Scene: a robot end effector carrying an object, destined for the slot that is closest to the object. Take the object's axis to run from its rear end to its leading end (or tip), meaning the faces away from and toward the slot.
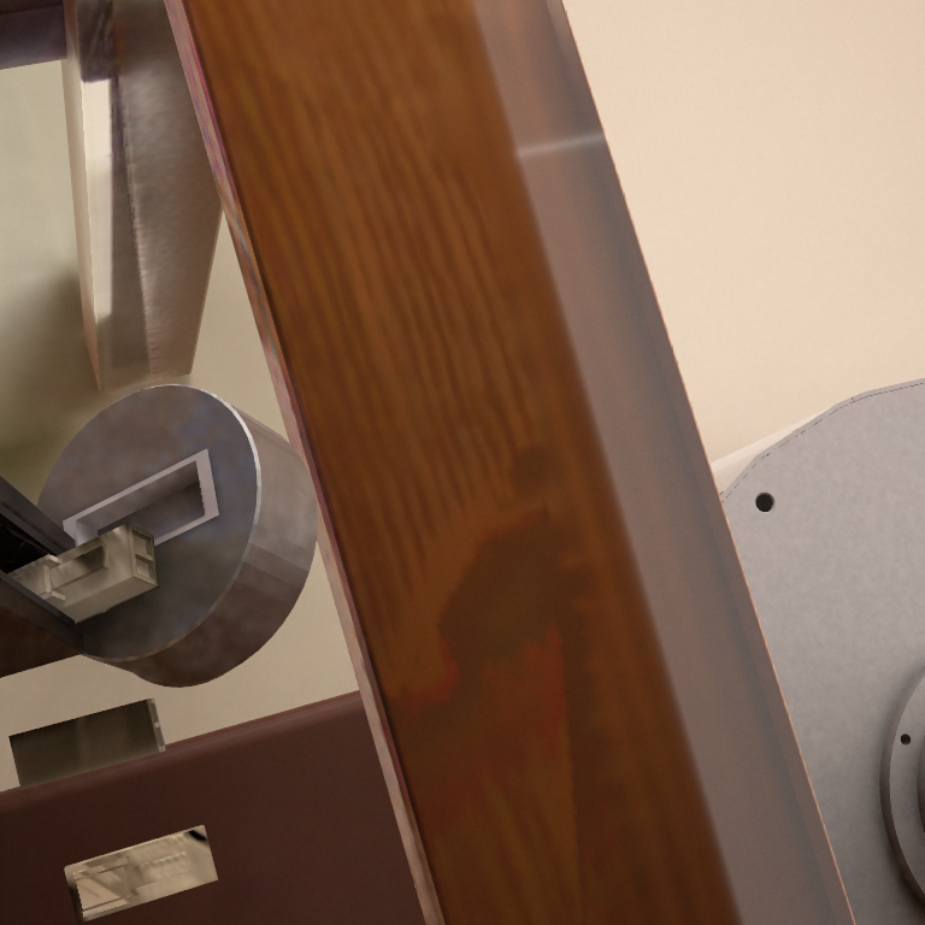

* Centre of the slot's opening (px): (138, 518)
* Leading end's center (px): (96, 588)
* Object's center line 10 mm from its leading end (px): (60, 573)
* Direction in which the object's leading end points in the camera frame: [0.46, 0.34, 0.82]
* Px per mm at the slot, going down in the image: 5.3
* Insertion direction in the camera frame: [0.46, 0.33, 0.83]
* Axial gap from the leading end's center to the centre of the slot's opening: 2 mm
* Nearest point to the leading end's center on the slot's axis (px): (130, 514)
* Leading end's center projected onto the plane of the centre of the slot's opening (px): (104, 591)
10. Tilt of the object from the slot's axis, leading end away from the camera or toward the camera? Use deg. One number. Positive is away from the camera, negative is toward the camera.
-0.5
